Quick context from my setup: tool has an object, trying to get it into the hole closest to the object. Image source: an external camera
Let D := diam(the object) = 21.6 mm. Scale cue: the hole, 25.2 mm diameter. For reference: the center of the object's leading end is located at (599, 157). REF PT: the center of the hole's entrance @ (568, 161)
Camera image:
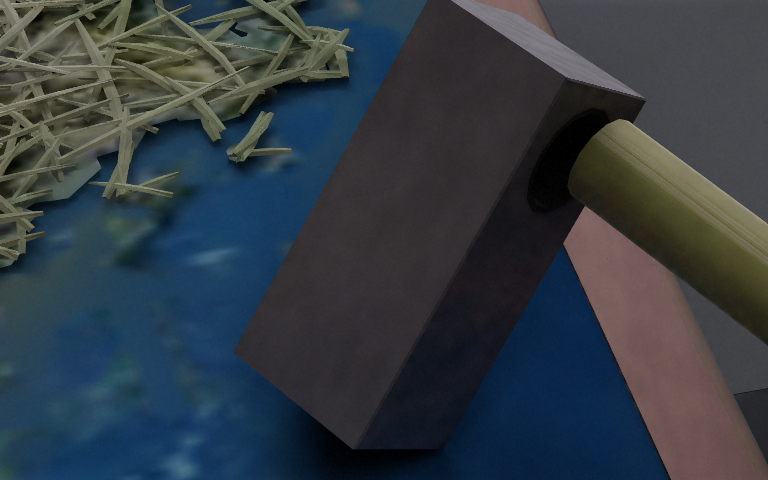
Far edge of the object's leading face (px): (614, 168)
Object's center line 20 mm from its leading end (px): (663, 206)
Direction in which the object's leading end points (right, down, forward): [-0.69, -0.57, 0.45]
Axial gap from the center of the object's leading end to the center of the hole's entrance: 4 mm
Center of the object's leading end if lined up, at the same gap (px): (581, 169)
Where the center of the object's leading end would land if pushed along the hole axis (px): (587, 149)
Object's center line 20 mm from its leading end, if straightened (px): (664, 202)

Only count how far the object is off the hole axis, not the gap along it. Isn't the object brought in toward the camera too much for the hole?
No

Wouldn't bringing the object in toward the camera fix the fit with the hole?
Yes

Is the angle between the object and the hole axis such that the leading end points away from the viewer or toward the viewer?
Toward

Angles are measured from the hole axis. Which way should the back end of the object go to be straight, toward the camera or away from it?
Toward the camera, by 1.9°.

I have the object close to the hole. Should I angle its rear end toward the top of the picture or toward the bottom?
Top

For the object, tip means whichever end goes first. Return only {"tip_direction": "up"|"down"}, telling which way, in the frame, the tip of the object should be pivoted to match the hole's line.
{"tip_direction": "down"}
